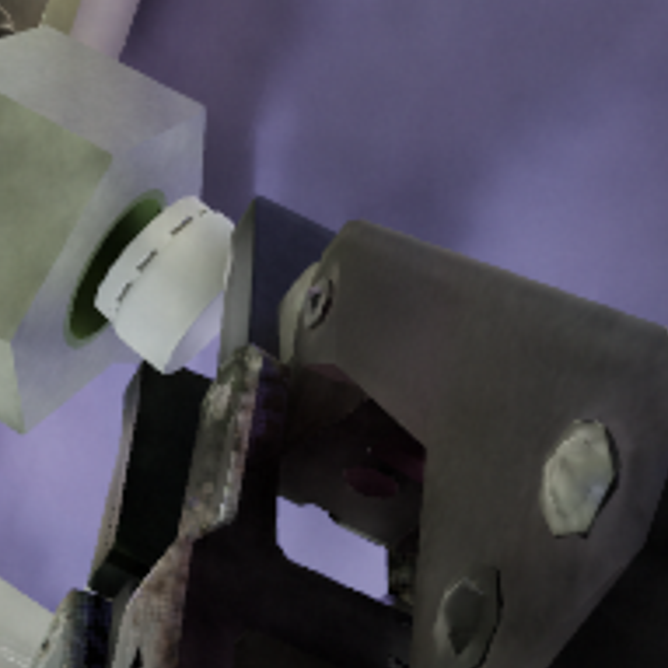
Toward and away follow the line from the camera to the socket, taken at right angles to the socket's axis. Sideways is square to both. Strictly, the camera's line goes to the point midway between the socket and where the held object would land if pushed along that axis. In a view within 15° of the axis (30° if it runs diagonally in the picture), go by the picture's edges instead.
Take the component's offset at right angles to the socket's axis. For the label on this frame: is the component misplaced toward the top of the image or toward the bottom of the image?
Top
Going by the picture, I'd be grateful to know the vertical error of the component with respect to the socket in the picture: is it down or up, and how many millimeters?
Up, 4 mm
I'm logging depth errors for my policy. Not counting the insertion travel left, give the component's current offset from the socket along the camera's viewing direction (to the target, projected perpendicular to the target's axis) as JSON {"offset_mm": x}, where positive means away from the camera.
{"offset_mm": -4}
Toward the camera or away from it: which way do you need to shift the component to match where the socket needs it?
Away
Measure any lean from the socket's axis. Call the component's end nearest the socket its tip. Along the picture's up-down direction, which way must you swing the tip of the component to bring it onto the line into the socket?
Downward
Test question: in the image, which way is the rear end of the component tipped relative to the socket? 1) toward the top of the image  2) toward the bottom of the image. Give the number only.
2
